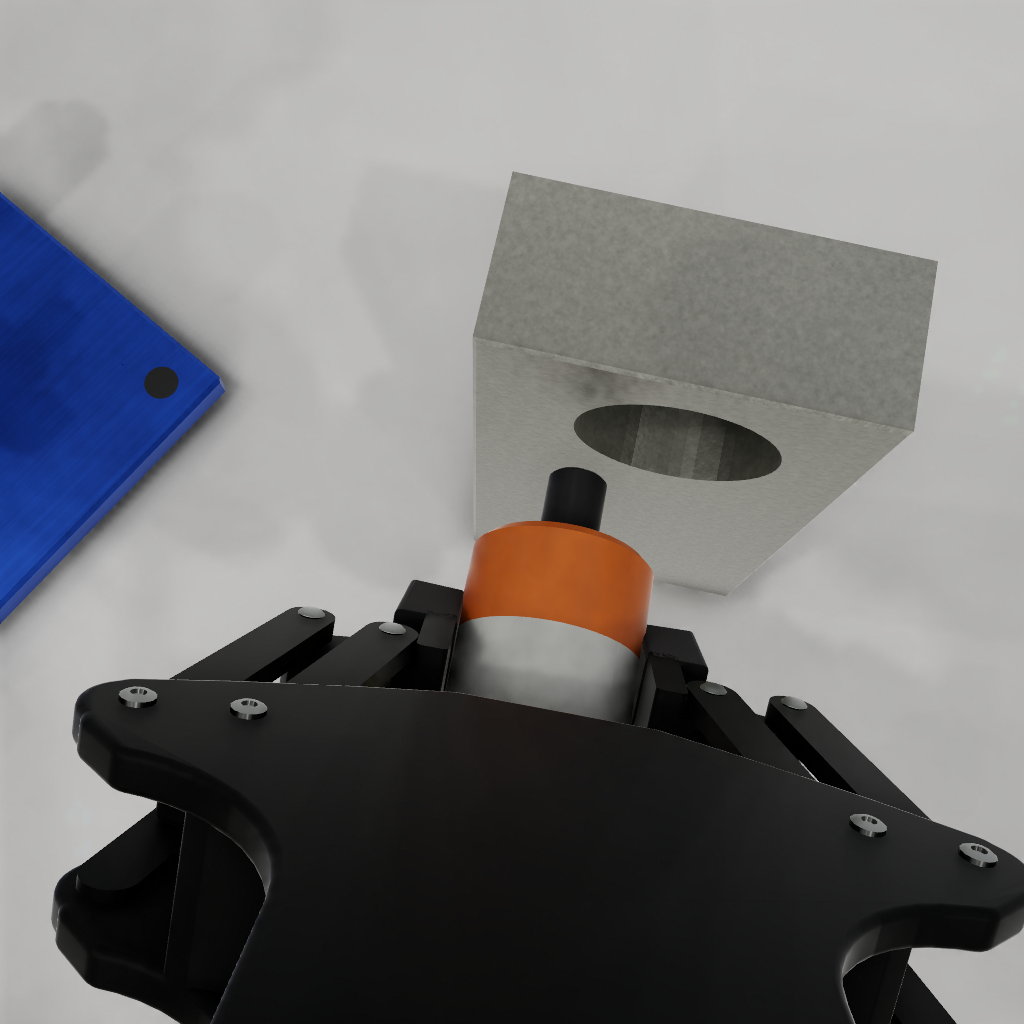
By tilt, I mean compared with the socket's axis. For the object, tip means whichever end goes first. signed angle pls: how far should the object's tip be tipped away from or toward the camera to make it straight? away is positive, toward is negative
-9.8°
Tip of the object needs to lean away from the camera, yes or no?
No
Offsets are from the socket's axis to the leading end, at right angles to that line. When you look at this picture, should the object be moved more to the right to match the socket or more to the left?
right
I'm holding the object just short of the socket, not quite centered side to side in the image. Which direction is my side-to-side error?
Leftward.
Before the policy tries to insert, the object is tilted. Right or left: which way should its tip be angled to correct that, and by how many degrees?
Right, 1.9 degrees
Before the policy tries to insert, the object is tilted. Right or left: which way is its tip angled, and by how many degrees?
Left, 1.9 degrees
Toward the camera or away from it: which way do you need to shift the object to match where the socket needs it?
Away
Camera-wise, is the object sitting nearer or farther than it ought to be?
nearer
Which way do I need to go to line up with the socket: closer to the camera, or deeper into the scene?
Deeper into the scene.
